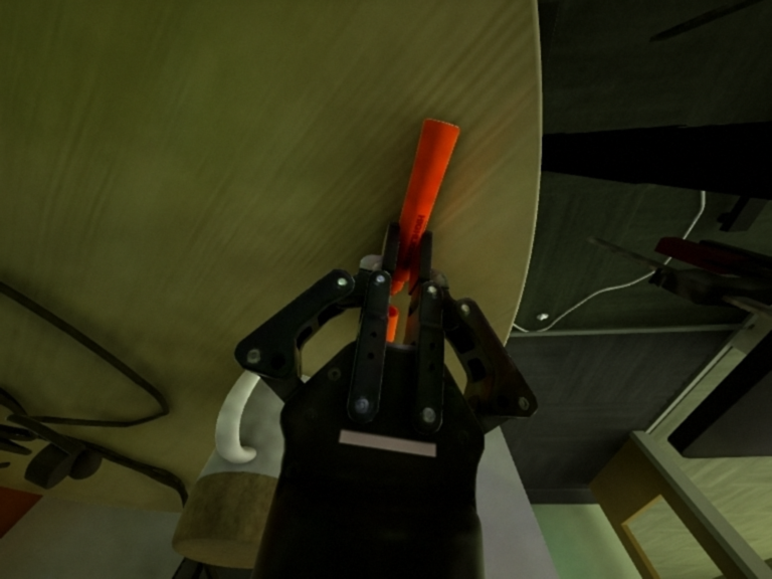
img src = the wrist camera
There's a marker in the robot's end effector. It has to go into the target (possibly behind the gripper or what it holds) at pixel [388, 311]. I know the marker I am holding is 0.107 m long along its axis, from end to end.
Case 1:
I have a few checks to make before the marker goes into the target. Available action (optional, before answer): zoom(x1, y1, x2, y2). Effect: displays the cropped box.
zoom(330, 230, 440, 340)
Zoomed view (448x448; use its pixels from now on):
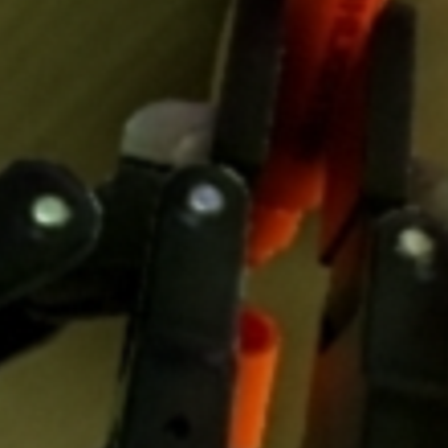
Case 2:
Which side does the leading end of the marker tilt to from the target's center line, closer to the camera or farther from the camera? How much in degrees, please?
Farther, 1°
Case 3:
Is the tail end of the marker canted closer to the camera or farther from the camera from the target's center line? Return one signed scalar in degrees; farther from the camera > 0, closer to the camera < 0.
-1
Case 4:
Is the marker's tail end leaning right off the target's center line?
Yes
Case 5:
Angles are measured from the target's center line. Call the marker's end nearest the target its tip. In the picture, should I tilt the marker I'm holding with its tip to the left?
No
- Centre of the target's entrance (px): (238, 330)
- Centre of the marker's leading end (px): (247, 271)
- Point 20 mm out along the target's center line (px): (251, 240)
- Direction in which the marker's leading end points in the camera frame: [-0.23, 0.81, 0.53]
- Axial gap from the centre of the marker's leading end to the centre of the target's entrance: 14.5 mm
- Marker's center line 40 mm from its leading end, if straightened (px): (279, 60)
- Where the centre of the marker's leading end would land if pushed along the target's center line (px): (237, 335)
